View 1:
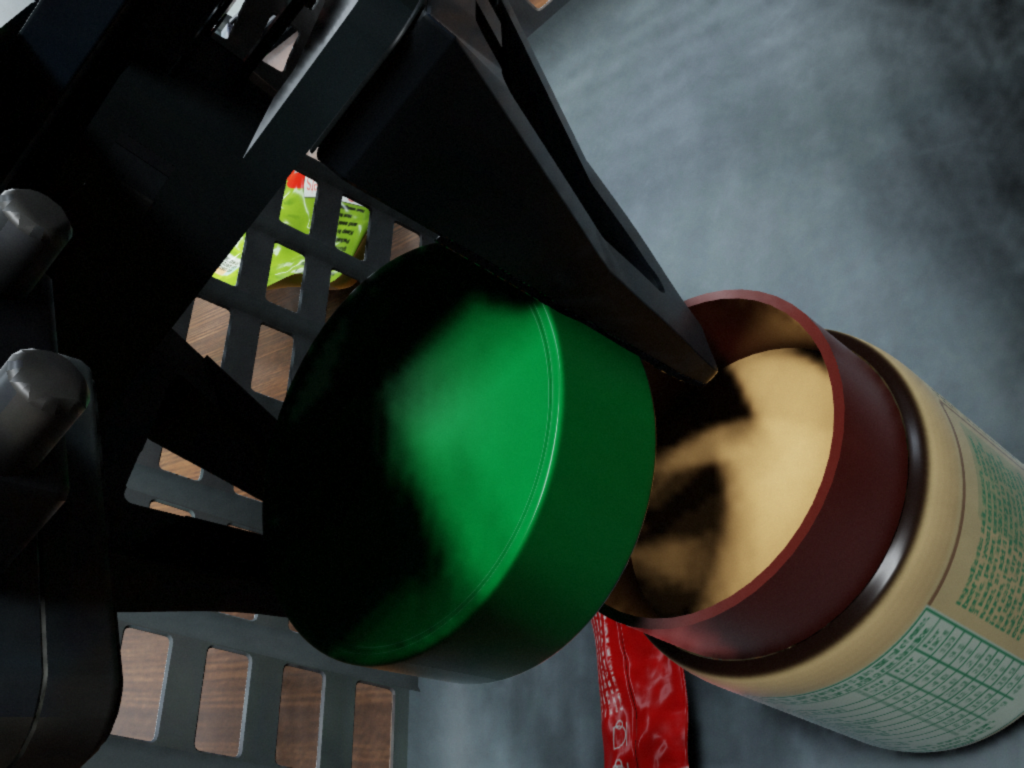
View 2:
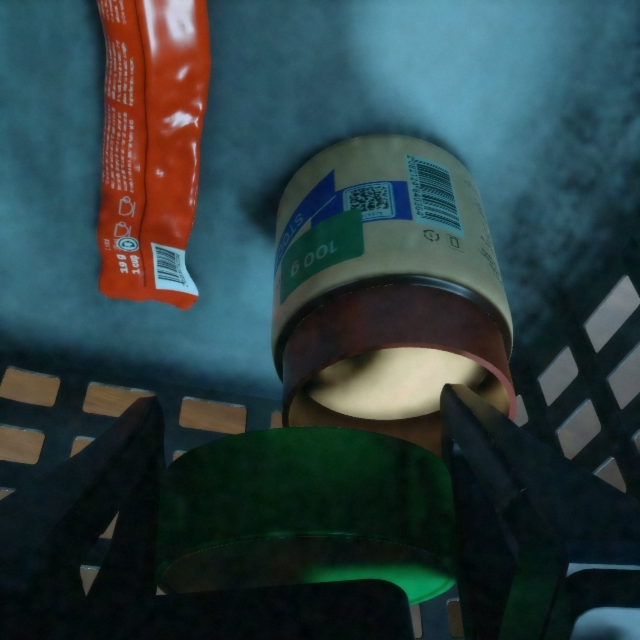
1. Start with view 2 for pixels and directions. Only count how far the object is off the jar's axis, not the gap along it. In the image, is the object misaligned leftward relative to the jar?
Yes

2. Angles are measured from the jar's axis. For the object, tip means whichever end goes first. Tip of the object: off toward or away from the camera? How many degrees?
Toward, 9°

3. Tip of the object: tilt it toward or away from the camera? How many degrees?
Away, 9°

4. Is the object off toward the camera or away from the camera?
toward the camera
